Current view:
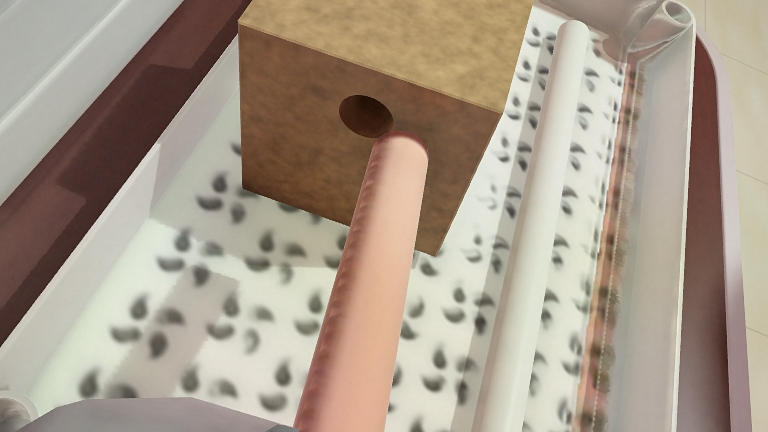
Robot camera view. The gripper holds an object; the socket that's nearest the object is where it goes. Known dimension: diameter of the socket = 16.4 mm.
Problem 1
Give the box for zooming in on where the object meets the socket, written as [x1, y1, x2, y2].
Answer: [260, 20, 570, 330]
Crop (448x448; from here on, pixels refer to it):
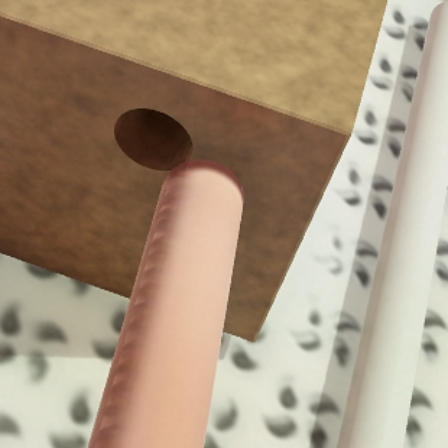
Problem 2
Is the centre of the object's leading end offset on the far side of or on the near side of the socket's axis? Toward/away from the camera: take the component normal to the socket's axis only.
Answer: near side
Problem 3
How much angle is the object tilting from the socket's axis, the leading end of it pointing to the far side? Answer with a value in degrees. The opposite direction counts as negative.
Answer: +15
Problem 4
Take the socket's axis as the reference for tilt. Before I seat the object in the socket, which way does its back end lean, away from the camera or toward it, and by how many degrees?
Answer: Toward the camera, by 15 degrees.
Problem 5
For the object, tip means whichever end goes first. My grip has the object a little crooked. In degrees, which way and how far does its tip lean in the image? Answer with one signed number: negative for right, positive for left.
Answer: 4°
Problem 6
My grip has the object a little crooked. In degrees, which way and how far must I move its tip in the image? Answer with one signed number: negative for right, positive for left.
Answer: -4°
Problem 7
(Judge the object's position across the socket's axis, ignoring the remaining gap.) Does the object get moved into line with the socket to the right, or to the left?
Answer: left
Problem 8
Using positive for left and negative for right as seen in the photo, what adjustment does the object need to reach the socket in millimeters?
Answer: +12.7 mm
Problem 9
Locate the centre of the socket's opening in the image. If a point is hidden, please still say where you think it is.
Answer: [153, 140]
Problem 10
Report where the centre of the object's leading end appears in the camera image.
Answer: [202, 195]
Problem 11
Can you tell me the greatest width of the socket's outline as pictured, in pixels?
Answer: 83 px
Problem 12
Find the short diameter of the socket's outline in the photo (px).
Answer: 56 px
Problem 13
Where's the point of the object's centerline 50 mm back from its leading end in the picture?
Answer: [158, 389]
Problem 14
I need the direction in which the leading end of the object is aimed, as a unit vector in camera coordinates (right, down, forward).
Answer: [0.15, -0.64, 0.76]
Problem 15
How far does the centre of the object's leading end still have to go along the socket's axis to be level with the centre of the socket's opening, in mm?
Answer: 12.5 mm
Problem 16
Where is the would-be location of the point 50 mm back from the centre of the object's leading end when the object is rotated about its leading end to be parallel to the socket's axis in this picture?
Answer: [114, 425]
